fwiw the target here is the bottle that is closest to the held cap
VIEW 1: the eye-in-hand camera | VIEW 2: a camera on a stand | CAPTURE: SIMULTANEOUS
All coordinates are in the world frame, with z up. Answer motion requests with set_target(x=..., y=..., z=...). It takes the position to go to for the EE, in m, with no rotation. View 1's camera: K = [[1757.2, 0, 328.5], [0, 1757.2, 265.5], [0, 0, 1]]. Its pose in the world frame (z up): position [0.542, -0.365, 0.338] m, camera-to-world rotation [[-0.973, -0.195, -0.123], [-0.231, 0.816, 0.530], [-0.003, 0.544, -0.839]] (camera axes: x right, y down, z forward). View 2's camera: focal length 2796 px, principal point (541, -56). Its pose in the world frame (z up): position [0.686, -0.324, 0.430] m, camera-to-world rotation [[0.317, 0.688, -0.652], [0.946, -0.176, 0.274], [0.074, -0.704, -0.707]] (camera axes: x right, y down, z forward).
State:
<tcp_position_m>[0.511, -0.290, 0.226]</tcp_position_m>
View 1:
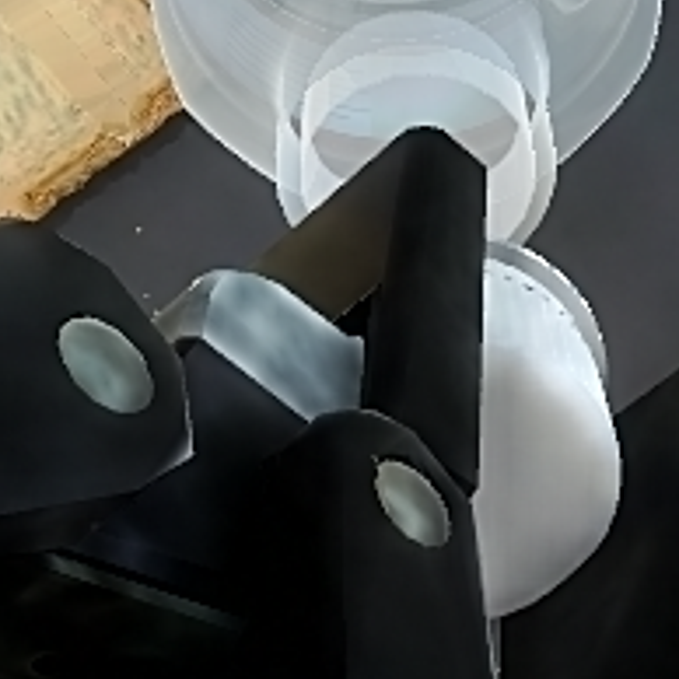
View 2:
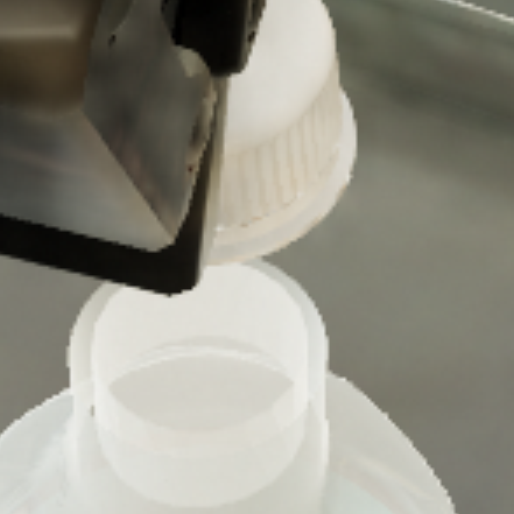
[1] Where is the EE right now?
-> [0.511, -0.290, 0.226]
